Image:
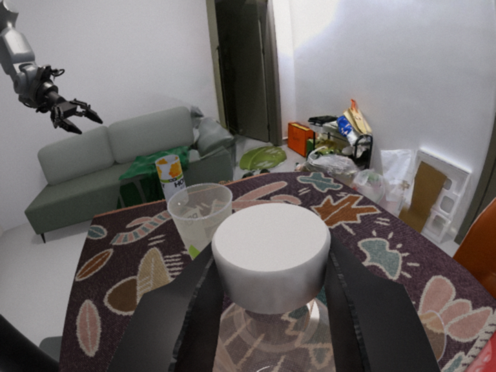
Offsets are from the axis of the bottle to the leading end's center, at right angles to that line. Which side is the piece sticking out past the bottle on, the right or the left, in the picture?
left
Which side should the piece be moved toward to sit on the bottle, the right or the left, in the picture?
right
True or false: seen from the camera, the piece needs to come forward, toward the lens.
False
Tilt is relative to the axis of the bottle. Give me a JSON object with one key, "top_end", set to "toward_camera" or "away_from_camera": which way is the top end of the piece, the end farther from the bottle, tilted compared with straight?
{"top_end": "away_from_camera"}
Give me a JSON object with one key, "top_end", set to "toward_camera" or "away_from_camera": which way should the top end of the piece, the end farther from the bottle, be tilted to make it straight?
{"top_end": "toward_camera"}
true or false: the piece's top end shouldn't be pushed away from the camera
true
